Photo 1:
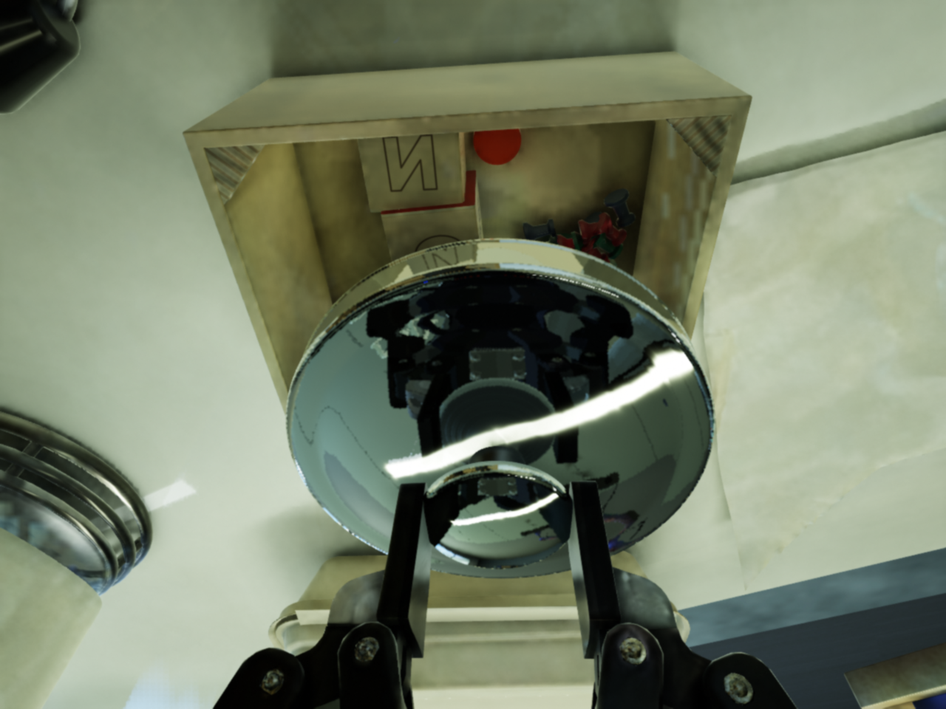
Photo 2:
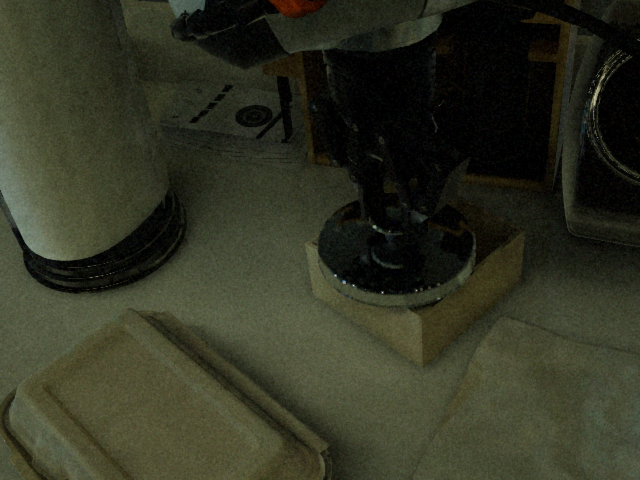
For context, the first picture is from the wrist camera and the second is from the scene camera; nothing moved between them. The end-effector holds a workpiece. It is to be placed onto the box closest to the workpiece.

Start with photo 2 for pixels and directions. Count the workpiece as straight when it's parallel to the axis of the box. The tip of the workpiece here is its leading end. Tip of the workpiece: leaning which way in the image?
Left
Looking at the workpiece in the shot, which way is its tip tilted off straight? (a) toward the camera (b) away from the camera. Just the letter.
a
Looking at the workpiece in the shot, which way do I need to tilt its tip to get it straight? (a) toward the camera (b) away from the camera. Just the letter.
b
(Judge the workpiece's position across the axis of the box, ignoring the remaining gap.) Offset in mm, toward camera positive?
25 mm
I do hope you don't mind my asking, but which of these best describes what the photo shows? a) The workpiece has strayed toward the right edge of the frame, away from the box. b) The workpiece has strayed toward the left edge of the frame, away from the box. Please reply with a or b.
b
